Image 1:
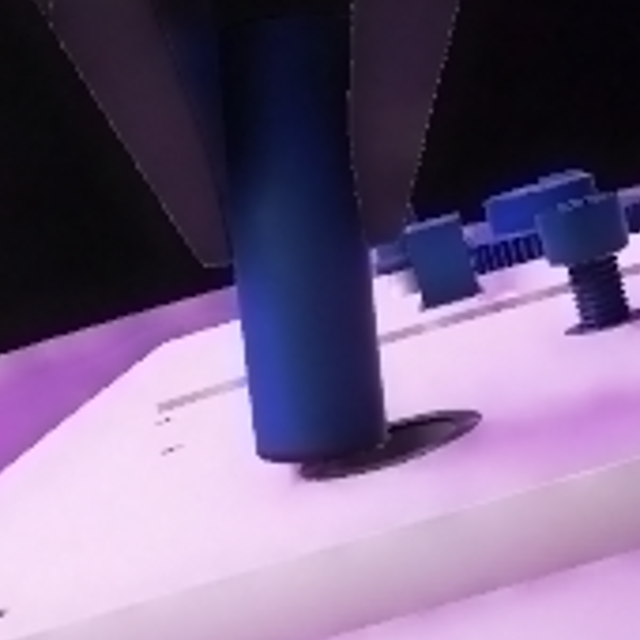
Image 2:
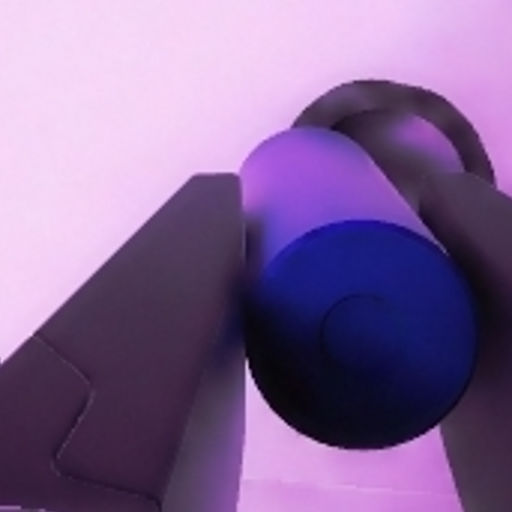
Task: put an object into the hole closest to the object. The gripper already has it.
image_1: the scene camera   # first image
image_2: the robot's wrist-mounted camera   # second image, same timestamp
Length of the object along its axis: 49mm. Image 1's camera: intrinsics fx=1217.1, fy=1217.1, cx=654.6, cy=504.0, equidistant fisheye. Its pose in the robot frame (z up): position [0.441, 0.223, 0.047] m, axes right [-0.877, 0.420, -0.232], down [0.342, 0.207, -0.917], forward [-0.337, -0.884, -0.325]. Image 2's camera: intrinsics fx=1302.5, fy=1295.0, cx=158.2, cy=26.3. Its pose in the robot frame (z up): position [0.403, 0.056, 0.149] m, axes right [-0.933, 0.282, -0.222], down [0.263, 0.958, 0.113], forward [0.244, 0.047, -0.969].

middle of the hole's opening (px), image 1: (389, 442)
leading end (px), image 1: (322, 449)
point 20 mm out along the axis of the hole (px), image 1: (340, 278)
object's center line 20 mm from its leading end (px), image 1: (304, 277)
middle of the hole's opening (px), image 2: (383, 187)
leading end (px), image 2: (307, 200)
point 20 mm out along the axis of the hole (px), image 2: (371, 240)
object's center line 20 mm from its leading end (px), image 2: (324, 242)
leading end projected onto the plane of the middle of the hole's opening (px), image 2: (309, 196)
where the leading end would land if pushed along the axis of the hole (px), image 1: (327, 463)
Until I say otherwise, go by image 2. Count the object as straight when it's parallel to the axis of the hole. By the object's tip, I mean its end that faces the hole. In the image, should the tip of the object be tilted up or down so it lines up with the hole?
up
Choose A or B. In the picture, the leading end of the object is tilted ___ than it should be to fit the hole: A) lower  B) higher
A
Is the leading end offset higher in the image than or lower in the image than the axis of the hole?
lower
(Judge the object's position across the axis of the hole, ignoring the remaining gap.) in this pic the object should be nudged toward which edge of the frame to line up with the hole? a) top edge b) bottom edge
a
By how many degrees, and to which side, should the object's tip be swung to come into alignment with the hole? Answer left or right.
10 degrees, right
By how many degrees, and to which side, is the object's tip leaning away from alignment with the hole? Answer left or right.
10 degrees, left
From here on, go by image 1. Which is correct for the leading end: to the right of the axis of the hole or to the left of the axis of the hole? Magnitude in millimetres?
7.7 mm left
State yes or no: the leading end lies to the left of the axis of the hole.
yes
